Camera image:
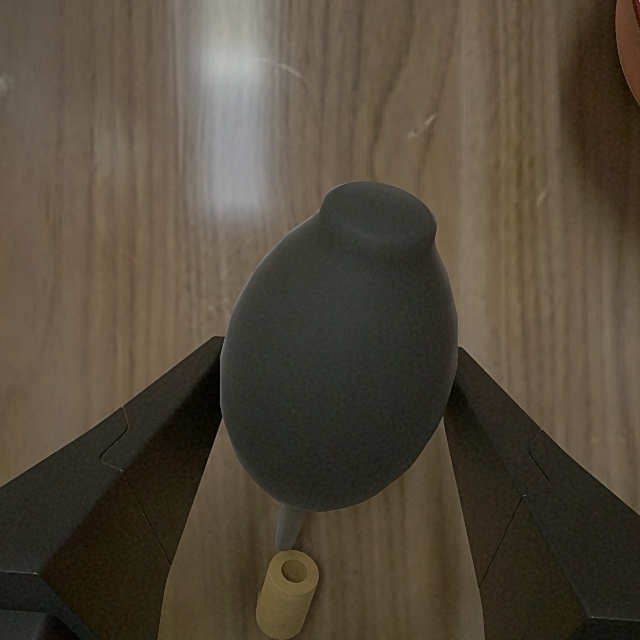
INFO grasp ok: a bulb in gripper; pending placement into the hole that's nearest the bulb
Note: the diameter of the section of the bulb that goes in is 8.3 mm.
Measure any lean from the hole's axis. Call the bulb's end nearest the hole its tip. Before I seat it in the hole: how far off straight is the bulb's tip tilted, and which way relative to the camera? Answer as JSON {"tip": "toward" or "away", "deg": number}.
{"tip": "away", "deg": 16}
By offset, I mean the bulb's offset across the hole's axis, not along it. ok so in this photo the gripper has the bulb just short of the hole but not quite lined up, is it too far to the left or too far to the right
too far to the left
